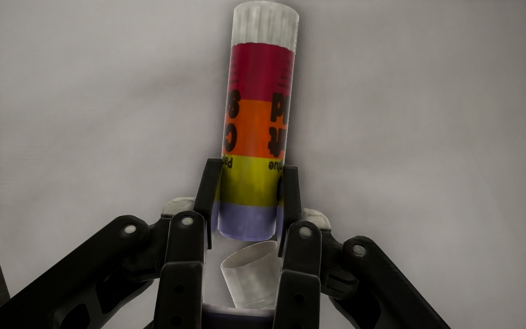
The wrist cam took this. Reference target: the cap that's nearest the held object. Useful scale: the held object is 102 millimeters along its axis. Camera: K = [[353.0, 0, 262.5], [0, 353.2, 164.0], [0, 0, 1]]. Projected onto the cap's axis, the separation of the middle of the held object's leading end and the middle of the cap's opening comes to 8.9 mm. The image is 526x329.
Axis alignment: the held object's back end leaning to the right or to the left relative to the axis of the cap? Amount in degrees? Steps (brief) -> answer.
Leading end at [245, 234]
50 mm back along its center line: [255, 127]
If it were straight, that would be at [207, 134]
The difference has a component of 47.5 px to the right
At about 2.17 px/mm, that's 47.5 / 2.17 = 21.9 mm
Its back end leans asin(21.9 / 50) = 26° that way, so its leading end points to the left
Final answer: 26° right
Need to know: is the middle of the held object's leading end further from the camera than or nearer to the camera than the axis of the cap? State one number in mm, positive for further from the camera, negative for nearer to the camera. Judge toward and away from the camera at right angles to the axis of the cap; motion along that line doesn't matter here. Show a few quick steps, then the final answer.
Leading end at [245, 234], cap at [249, 254]
Gap along the axis ≈ 8.9 mm
Pushed straight in, it lands at [252, 252]
Its miss has a component of 0.8 px further from the camera
Scale that way ≈ 0.58 px/mm
Offset = 0.8 / 0.58 = 1.4 mm
Final answer: 1.4
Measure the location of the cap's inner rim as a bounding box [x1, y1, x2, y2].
[222, 241, 276, 268]
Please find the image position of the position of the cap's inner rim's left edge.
[222, 265]
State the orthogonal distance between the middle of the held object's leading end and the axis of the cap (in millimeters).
2.2
